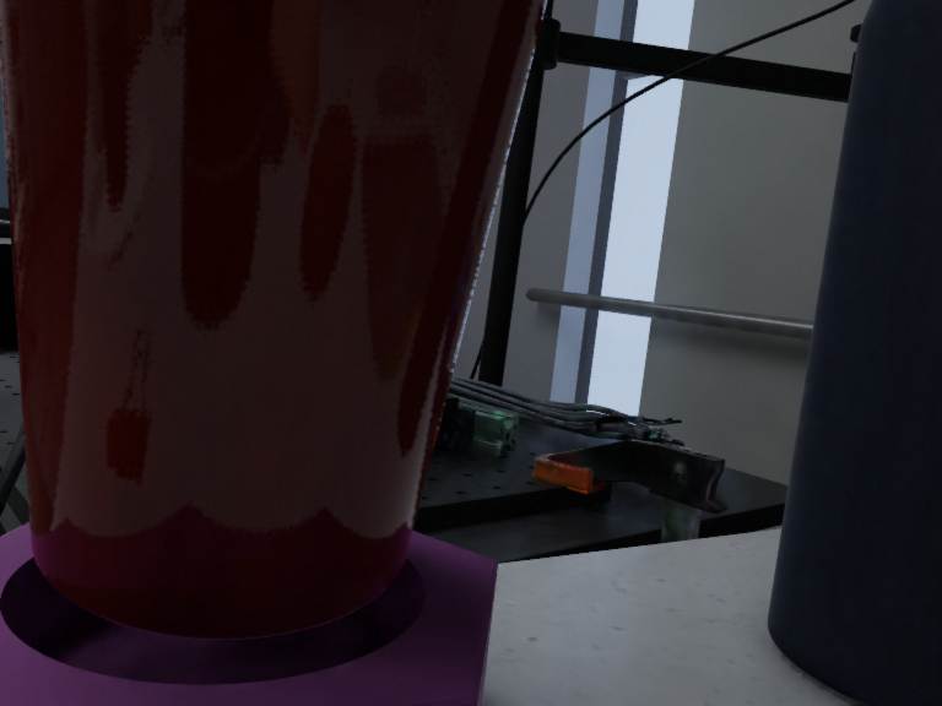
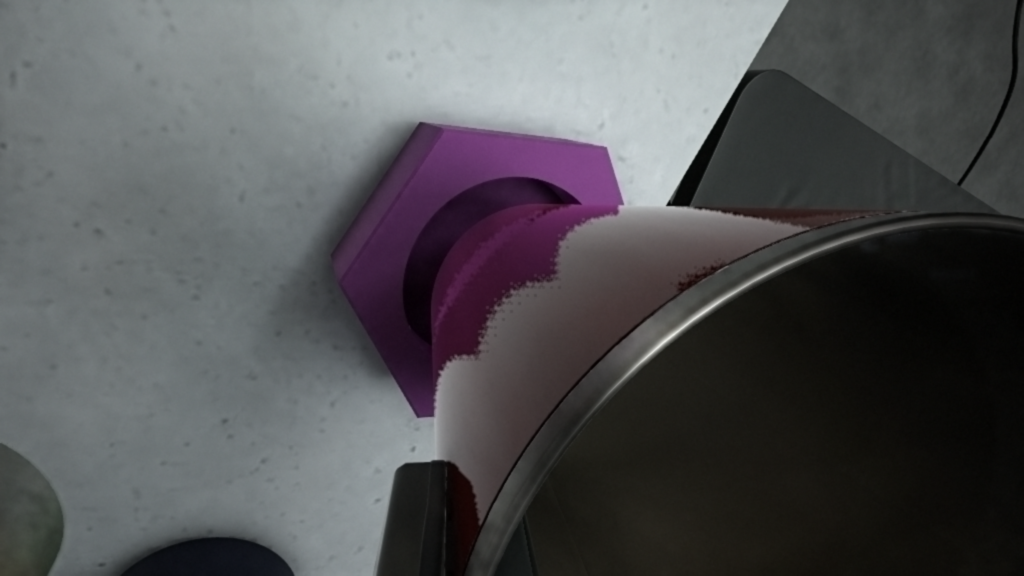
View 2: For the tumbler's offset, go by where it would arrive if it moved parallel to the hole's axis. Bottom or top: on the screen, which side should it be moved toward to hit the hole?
top
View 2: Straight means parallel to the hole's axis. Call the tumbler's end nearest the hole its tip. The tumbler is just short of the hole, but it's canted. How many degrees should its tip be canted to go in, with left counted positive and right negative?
+8.2°
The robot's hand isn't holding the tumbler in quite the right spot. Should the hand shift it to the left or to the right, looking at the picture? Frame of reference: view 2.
It should shift it to the left.
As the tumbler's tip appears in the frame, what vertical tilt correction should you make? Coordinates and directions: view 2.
Tip tilted up
